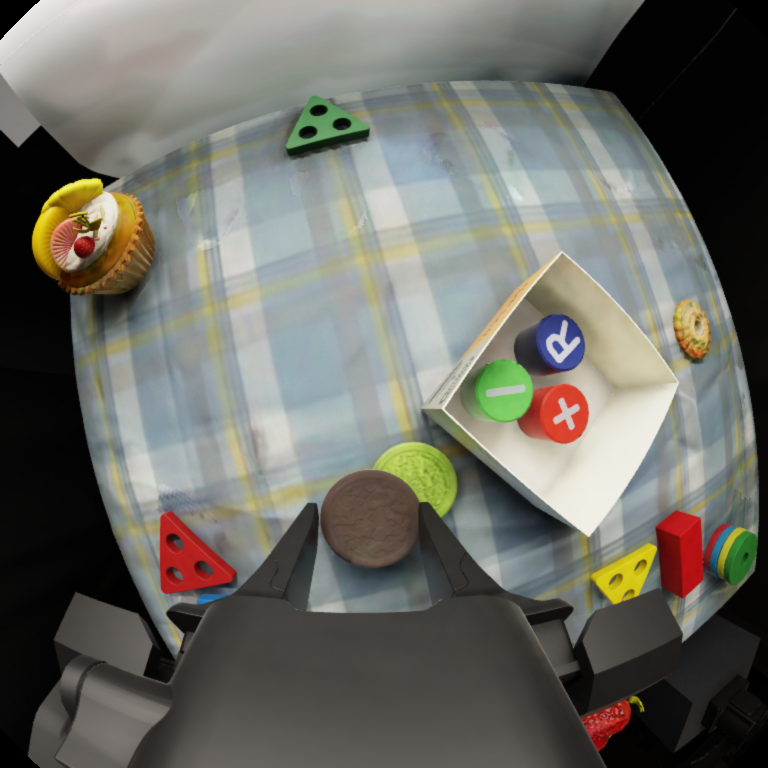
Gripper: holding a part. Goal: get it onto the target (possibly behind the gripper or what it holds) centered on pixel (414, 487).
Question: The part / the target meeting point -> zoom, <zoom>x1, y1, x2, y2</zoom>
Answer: <zoom>250, 310, 570, 630</zoom>
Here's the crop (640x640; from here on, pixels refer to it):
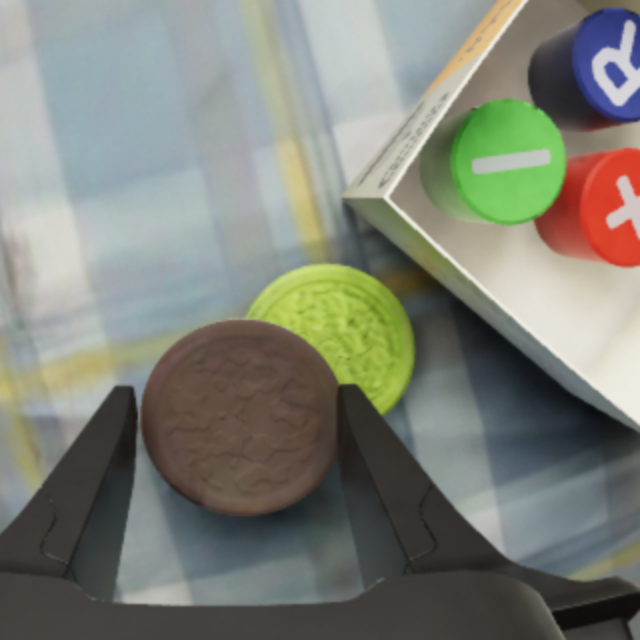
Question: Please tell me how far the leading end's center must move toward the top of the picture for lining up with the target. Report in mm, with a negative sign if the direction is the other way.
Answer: 10.2
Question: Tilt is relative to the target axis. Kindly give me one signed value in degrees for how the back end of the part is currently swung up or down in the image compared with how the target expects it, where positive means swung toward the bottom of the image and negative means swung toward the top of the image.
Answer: -8°
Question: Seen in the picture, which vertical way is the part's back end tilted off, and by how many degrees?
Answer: Up, 8°
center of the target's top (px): x=329, y=354
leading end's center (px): x=242, y=415
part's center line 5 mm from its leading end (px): x=242, y=419
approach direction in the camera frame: [-0.04, 0.07, 1.00]
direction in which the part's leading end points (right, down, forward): [-0.04, 0.20, 0.98]
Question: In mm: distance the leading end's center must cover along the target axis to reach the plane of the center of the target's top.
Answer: Hard to tell from nearly end-on: roughly 8 to 26 mm. A look from the side would settle it.
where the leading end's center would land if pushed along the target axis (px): x=242, y=394
